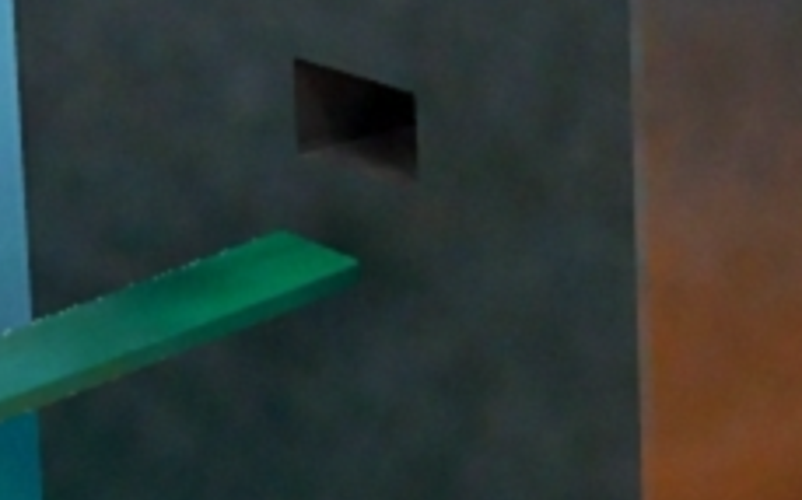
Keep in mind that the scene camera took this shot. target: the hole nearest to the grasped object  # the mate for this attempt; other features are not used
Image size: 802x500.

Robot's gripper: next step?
Swing the grasped object's tail end 4° up in the image and 4° farther from the camera, pivoting on its leading end. Twist it 5° counterclockwise, as seen from its tail end. Shift the grasped object 8.1 mm up in the image and 5.0 mm closer to the camera. Then slide it straight in.
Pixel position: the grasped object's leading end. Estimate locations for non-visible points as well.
(322, 255)
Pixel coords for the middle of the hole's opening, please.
(354, 124)
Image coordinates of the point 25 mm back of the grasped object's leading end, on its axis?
(40, 362)
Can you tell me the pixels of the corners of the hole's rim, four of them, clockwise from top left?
(292, 56), (415, 93), (419, 193), (297, 153)
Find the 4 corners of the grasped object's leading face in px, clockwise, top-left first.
(282, 229), (363, 261), (363, 283), (282, 250)
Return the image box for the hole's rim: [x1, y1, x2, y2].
[292, 56, 419, 193]
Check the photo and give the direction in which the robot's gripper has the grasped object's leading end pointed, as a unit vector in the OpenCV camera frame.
[0.76, -0.23, 0.61]
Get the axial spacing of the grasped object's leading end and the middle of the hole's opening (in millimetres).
1.9 mm
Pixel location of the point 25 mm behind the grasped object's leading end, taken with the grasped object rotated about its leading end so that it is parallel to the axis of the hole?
(17, 338)
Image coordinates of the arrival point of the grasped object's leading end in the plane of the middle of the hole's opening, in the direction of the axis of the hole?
(344, 250)
